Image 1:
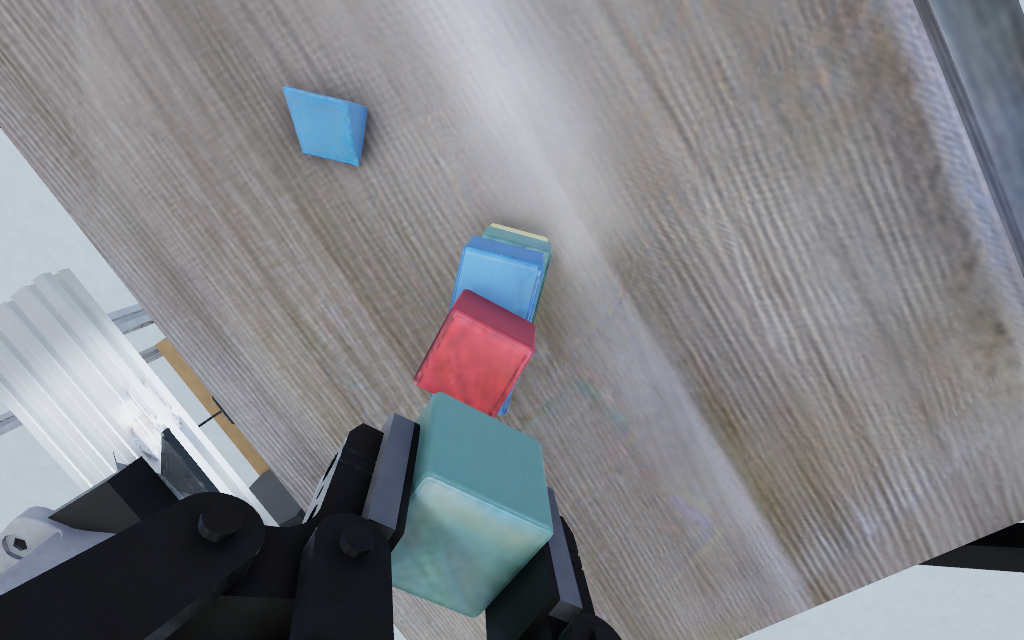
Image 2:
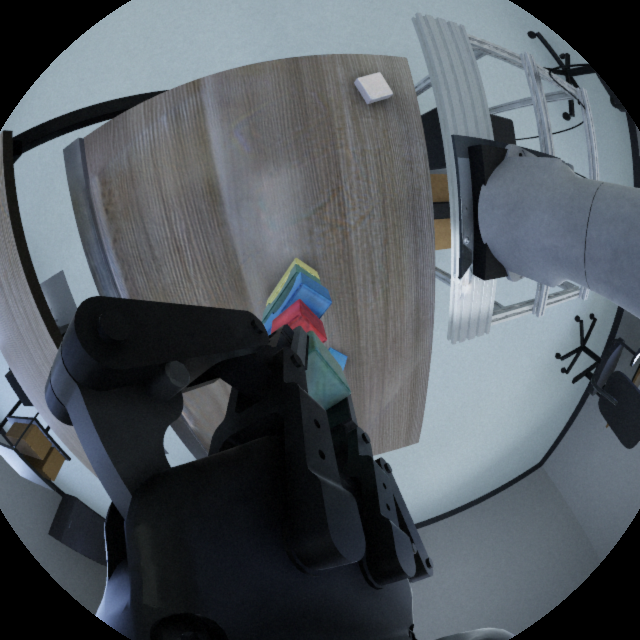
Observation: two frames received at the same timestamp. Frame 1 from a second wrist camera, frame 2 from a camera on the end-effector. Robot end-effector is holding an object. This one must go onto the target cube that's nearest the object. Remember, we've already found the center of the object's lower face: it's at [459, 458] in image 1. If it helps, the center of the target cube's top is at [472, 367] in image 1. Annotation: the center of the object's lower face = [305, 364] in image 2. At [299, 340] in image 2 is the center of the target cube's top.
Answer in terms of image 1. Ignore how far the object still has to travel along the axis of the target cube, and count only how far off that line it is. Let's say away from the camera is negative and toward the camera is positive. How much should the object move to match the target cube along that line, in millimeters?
+7.6 mm

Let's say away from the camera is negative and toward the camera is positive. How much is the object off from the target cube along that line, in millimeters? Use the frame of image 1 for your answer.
-7.6 mm

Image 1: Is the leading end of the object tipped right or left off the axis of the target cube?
left

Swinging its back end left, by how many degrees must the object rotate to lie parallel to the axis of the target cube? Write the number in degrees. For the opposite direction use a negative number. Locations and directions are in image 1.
7.6

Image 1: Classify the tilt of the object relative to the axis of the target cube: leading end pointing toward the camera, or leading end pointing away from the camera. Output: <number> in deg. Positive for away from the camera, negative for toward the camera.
-8.2

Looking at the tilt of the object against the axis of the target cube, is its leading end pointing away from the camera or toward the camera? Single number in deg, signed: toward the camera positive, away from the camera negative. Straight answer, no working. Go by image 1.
8.2

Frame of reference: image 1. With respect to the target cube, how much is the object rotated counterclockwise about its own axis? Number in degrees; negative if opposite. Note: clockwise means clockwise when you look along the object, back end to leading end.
-5.2

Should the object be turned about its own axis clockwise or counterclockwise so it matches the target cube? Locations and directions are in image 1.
counterclockwise

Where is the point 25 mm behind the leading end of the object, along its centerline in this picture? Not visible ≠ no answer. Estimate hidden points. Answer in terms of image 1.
[451, 538]

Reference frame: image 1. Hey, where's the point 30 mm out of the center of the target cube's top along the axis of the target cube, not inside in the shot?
[458, 407]

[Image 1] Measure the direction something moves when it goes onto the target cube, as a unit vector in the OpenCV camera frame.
[0.06, -0.27, 0.96]

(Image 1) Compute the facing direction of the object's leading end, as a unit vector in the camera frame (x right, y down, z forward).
[-0.03, -0.43, 0.90]

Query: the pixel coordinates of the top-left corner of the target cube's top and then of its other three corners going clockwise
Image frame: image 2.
[269, 339], [301, 313], [327, 340], [297, 363]

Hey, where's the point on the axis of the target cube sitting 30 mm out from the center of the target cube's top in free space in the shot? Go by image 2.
[301, 365]

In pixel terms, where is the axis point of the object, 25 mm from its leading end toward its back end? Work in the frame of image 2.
[307, 386]

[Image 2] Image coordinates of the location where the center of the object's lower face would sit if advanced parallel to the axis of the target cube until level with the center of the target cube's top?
[301, 329]

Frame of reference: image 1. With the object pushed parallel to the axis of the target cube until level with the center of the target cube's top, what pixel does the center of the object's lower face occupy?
[478, 392]

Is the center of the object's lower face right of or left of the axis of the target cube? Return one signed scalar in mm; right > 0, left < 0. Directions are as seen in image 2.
2.2
